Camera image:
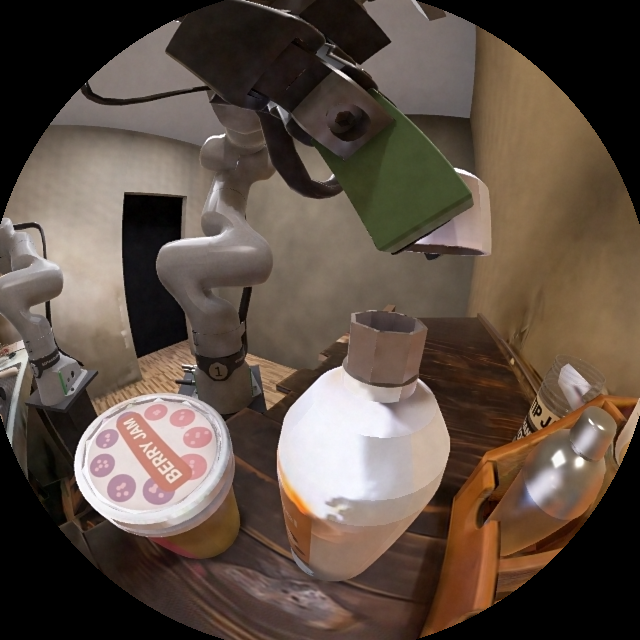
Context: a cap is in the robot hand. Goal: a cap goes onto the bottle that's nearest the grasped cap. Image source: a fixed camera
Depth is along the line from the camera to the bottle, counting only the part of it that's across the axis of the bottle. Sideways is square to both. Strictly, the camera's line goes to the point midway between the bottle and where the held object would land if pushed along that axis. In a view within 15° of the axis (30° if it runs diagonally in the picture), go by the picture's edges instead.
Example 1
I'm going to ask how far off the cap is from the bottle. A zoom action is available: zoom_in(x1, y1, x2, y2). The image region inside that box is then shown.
zoom_in(350, 130, 640, 420)
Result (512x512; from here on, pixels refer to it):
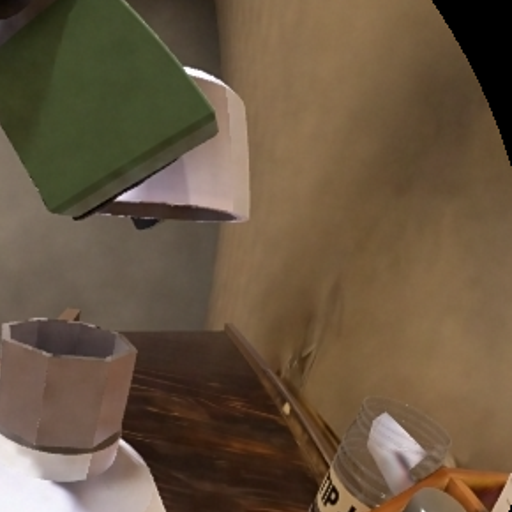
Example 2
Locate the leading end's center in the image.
x=153, y=212
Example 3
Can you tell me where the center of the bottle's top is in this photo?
x=67, y=336
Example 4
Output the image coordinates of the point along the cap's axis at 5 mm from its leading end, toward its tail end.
x=153, y=183
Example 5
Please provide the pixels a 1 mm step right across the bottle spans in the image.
5.1
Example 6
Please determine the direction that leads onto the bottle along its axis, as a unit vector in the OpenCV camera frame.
[-0.05, 0.95, 0.30]
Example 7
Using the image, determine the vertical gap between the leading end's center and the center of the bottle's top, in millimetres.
25.2 mm
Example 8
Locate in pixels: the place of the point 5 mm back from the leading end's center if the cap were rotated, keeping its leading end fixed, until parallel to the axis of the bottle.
x=155, y=183
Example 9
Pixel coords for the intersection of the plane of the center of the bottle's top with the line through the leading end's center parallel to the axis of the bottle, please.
x=133, y=356
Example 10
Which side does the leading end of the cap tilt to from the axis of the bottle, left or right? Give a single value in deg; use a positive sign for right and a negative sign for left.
3.7
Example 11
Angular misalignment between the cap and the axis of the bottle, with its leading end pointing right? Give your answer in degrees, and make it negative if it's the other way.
3.7
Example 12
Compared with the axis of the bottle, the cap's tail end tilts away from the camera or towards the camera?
Away
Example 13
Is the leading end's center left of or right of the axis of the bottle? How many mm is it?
Right, 12.9 mm
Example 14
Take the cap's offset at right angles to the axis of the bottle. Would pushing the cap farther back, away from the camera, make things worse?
No
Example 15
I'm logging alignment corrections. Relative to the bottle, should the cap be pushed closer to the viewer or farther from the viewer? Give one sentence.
It should be pushed farther from the viewer.
